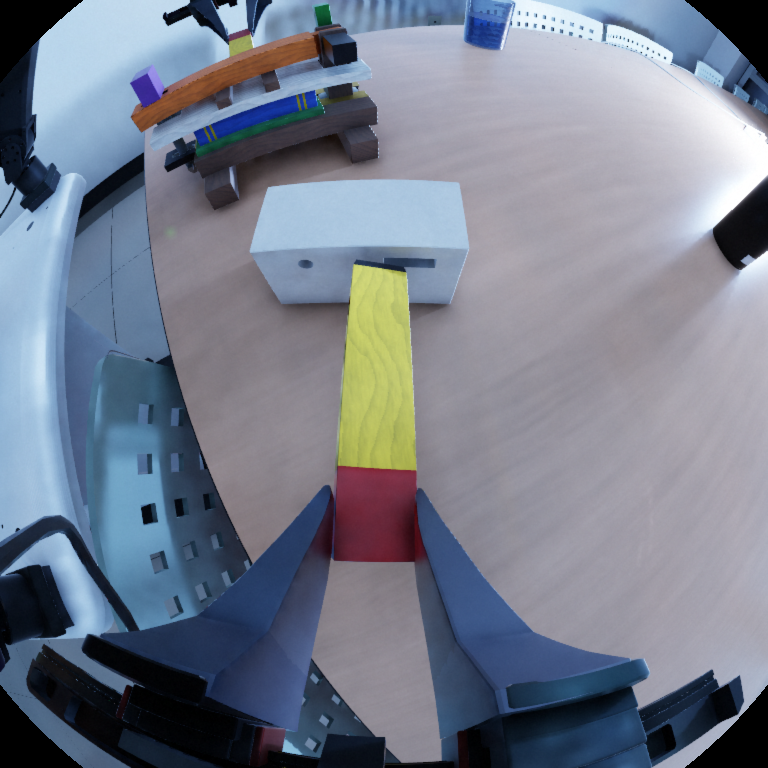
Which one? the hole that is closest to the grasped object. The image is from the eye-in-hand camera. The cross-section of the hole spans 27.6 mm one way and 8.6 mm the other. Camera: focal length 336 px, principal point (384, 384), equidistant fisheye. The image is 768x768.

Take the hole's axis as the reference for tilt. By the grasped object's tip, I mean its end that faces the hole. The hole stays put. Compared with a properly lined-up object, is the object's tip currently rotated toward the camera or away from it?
The tip is rotated 12.6° away from the camera.

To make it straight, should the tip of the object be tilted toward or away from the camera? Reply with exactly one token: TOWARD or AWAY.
TOWARD

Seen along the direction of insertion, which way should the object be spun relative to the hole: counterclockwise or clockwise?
It should be spun counterclockwise.

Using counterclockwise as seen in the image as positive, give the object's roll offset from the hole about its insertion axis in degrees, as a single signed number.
-12.5

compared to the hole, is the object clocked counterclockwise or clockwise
clockwise

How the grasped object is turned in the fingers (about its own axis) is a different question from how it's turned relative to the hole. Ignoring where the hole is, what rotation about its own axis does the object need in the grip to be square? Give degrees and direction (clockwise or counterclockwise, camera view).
12.8° counterclockwise

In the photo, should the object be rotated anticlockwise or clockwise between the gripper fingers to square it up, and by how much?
It should be rotated 12.8° anticlockwise between the fingers.

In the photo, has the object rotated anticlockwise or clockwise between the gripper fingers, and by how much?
It has rotated 12.8° clockwise between the fingers.

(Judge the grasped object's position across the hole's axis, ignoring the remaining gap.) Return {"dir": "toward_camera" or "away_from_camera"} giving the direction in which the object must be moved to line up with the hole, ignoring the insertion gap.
{"dir": "away_from_camera"}

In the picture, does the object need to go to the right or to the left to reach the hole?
It needs to go to the right.

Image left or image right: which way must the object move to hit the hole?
Image right
